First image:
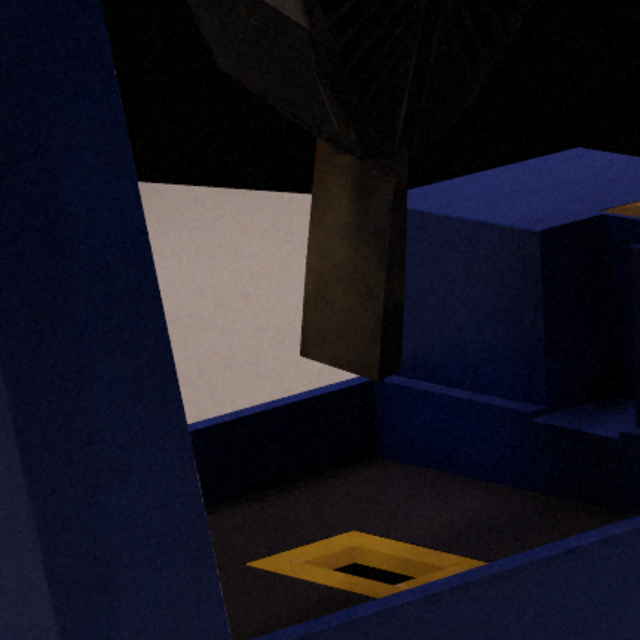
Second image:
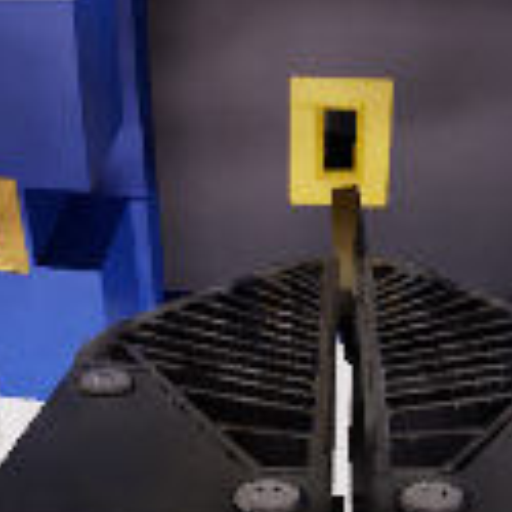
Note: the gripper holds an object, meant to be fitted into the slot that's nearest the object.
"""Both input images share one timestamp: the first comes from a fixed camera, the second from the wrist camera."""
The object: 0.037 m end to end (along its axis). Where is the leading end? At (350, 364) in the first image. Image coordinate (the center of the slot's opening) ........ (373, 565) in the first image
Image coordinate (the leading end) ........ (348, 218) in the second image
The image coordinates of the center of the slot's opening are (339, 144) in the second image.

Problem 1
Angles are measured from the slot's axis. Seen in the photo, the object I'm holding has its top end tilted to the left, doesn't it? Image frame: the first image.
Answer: No
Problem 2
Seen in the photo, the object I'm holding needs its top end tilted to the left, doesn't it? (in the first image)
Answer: Yes
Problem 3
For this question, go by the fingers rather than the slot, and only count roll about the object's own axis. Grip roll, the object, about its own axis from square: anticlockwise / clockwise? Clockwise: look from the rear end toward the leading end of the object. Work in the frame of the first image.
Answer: Anticlockwise
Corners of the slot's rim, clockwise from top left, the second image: (319, 106), (362, 108), (359, 180), (317, 178)
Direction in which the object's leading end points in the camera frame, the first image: [-0.06, 0.92, 0.38]
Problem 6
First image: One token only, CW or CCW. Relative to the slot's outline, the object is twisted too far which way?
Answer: CCW
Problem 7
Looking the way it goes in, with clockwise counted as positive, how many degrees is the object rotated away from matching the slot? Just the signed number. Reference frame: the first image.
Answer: -9.2
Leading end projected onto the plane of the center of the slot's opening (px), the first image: (360, 568)
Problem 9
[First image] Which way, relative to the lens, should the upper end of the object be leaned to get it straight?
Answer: Away from the lens
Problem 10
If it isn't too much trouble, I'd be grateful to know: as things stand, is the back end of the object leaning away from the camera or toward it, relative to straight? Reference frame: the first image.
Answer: Toward
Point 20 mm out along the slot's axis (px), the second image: (337, 202)
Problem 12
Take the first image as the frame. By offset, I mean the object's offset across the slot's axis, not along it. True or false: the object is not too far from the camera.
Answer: True
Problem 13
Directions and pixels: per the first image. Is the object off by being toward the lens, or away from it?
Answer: Toward the lens, 1.2 mm.
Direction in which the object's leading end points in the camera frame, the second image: [0.03, -0.27, 0.96]
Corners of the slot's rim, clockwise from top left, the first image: (307, 562), (355, 547), (441, 568), (393, 583)
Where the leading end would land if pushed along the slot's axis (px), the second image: (350, 145)
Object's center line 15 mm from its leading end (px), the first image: (357, 241)
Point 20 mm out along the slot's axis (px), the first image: (365, 399)
